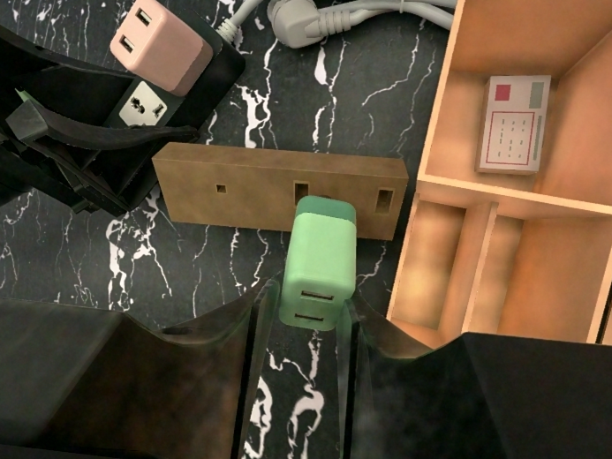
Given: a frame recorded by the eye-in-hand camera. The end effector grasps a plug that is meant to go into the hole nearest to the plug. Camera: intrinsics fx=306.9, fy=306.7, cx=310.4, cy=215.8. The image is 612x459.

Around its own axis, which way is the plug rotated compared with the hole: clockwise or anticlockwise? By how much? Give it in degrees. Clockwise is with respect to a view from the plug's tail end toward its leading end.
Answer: 9° clockwise

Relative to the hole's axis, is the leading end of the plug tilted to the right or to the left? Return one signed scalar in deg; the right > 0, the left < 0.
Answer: -1

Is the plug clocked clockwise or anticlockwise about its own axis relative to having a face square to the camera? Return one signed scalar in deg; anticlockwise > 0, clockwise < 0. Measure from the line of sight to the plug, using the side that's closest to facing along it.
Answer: -8

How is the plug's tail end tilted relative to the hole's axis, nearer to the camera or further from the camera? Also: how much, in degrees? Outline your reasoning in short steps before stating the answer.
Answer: If it were straight, the plug would be seen about 35° from end-on
It's seen about 42° from end-on
Its tail end leans 42 - 35 = 7° further from the camera, so its leading end points nearer to the camera
So: 7° further
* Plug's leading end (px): [322, 204]
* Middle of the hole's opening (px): [301, 195]
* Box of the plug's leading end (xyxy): [314, 193, 331, 214]
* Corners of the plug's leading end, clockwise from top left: [319, 193], [331, 195], [325, 214], [314, 212]
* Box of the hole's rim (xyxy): [294, 182, 308, 207]
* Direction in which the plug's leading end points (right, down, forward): [0.09, -0.70, 0.71]
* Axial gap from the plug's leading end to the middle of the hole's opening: 4.0 mm
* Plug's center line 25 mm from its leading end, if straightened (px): [319, 235]
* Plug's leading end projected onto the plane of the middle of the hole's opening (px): [323, 200]
